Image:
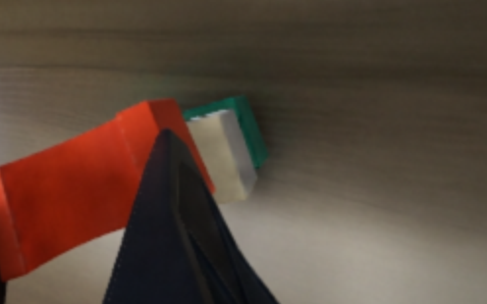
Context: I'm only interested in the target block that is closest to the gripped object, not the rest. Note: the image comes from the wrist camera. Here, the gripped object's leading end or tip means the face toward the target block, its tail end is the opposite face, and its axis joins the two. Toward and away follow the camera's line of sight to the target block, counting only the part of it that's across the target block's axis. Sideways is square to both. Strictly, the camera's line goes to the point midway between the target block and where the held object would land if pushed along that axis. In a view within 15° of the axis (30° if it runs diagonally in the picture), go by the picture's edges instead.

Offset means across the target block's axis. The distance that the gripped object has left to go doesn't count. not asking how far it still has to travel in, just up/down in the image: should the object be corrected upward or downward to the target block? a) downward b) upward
a
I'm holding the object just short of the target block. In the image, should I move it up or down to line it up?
down
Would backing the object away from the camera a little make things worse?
Yes
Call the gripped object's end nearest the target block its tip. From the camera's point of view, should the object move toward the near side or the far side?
Toward the near side.
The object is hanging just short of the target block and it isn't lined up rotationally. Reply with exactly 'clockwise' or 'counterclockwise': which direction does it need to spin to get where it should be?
clockwise
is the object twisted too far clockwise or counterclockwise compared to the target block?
counterclockwise
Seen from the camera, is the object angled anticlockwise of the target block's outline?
Yes
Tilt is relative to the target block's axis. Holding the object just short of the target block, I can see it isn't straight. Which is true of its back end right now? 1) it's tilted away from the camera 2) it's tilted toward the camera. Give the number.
2
